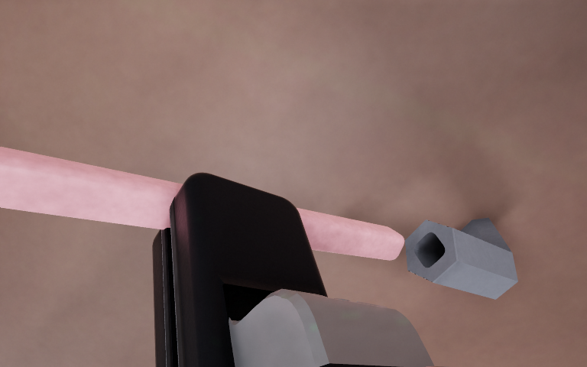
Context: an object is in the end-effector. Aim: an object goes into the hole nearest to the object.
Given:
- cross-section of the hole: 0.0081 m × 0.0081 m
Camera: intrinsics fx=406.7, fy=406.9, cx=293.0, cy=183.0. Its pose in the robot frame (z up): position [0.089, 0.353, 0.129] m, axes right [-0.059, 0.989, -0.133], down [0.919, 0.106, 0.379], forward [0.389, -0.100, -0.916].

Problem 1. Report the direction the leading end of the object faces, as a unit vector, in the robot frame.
[0.38, 0.70, -0.61]
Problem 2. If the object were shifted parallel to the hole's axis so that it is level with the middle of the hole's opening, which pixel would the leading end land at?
[418, 252]
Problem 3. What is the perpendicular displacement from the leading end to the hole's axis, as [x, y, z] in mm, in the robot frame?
[-2.0, 2.2, 1.4]
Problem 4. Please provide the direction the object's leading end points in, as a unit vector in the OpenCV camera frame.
[0.75, 0.20, 0.63]
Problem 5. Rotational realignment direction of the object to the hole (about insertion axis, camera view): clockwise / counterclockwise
clockwise
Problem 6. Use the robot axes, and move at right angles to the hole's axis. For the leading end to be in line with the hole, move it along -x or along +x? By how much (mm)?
-x, 2.0 mm
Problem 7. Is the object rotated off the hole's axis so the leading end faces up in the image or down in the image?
up
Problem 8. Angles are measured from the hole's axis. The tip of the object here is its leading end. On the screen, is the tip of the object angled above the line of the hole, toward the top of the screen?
Yes
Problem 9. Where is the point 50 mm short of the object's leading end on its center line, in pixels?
[235, 216]
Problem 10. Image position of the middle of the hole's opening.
[429, 249]
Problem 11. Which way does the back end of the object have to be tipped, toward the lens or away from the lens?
Away from the lens
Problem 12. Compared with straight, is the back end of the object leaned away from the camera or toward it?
Toward the camera
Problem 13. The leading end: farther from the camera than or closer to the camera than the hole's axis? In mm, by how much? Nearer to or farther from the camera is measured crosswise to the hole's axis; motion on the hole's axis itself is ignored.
farther, 2.9 mm
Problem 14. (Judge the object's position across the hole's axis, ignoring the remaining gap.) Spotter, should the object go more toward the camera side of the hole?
Yes
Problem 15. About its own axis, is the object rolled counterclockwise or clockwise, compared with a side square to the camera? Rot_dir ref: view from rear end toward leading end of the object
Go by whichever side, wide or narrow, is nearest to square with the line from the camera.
clockwise
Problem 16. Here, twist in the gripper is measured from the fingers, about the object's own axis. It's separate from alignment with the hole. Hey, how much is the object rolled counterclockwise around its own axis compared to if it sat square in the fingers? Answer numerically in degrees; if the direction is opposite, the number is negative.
23
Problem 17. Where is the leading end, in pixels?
[394, 244]
